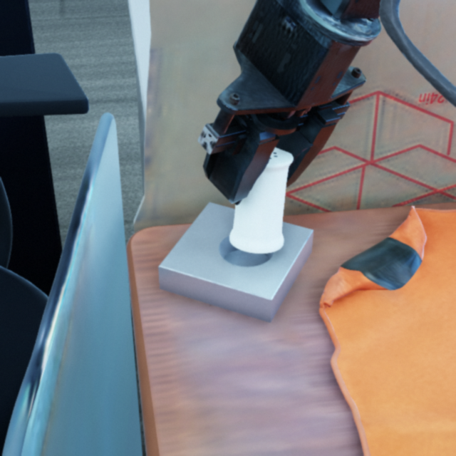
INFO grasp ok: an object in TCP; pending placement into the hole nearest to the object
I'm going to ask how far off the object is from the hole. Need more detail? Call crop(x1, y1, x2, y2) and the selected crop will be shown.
crop(150, 130, 330, 310)
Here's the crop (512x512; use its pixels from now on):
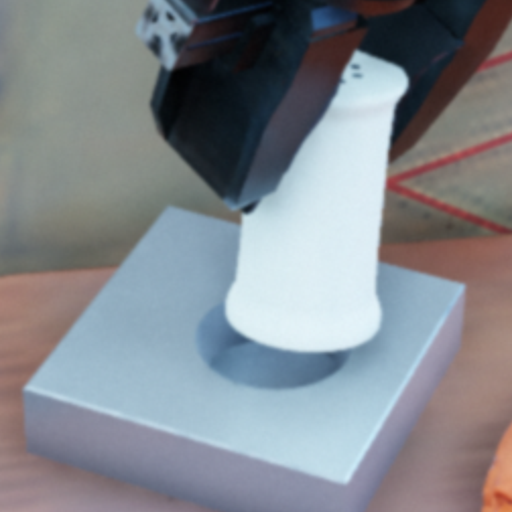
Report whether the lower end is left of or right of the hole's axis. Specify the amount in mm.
right, 5.1 mm
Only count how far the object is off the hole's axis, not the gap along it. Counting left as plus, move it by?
5.1 mm
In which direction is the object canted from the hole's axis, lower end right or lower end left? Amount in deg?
left, 3 degrees
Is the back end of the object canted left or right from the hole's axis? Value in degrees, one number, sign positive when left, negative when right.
-3
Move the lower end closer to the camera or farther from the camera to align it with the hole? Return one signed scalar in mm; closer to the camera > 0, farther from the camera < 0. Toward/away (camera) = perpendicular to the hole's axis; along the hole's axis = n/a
-3.6
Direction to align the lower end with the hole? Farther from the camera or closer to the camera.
farther
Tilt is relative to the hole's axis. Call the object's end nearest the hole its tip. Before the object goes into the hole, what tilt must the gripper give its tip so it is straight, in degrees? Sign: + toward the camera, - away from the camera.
-13°
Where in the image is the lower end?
[302, 319]
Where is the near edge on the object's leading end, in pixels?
[302, 354]
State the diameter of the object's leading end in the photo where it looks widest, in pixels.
154 px
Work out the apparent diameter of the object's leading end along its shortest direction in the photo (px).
66 px
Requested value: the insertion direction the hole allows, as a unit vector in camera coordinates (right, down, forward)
[-0.01, 0.79, 0.61]
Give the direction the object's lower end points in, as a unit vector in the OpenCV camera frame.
[-0.07, 0.91, 0.42]
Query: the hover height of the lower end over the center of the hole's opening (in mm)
7.7 mm
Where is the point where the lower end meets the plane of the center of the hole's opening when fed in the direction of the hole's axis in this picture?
[301, 351]
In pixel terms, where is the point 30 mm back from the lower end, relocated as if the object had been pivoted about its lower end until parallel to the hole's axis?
[307, 188]
